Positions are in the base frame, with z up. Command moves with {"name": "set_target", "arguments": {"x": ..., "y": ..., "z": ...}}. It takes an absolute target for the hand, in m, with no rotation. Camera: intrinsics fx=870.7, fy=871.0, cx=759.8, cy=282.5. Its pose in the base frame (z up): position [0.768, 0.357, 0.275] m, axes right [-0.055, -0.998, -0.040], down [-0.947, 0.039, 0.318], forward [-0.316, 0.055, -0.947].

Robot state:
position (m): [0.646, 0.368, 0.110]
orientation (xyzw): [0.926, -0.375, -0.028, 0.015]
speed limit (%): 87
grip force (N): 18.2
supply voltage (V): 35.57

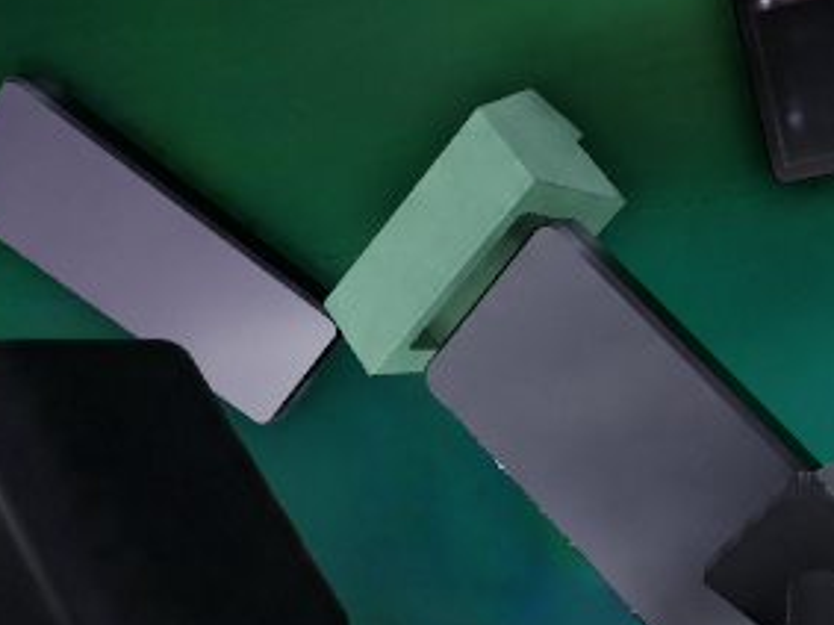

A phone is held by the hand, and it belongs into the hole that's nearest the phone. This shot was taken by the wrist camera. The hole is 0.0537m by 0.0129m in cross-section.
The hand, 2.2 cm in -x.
{"name": "set_target", "arguments": {"x": 0.624, "y": 0.368, "z": 0.110}}
